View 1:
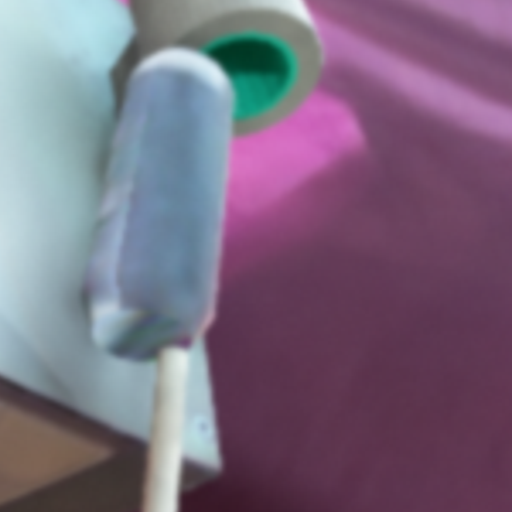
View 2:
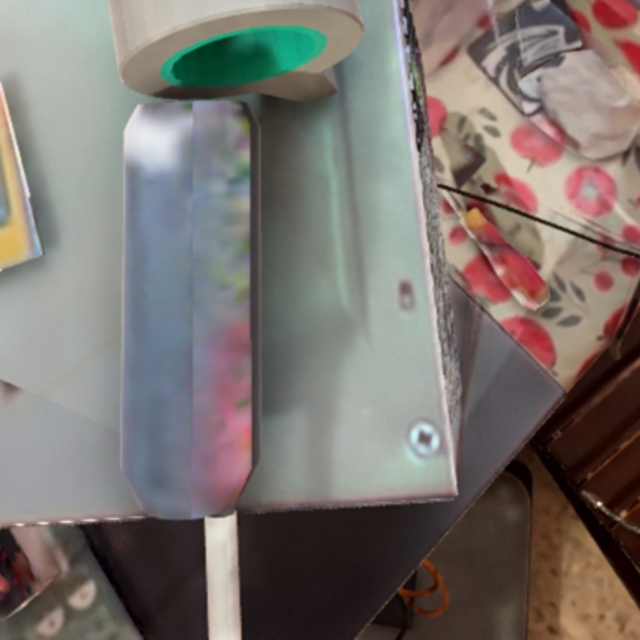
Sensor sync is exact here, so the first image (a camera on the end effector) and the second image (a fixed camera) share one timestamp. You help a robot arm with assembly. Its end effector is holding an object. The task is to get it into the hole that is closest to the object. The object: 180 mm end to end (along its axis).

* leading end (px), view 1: [182, 79]
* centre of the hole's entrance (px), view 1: [239, 78]
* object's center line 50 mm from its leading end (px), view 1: [158, 273]
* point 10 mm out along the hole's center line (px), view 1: [250, 111]
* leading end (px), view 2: [193, 98]
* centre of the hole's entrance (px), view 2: [244, 59]
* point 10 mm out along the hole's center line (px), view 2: [256, 119]
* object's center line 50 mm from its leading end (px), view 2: [197, 412]
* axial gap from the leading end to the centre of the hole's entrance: 1.8 mm
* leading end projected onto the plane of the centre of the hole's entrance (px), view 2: [191, 88]
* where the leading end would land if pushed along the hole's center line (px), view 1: [180, 73]
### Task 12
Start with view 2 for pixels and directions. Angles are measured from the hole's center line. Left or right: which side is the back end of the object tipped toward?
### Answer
Left
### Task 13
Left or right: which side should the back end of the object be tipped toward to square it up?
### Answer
Right
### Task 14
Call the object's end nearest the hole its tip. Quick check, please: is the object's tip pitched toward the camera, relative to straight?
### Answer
Yes
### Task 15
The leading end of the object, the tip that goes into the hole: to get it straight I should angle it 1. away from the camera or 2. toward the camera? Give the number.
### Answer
1
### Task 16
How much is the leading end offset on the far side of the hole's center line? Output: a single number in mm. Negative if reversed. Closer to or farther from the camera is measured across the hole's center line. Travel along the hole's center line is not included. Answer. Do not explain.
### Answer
9.8
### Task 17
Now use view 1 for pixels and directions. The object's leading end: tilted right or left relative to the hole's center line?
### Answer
right
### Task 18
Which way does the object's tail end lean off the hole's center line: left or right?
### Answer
left
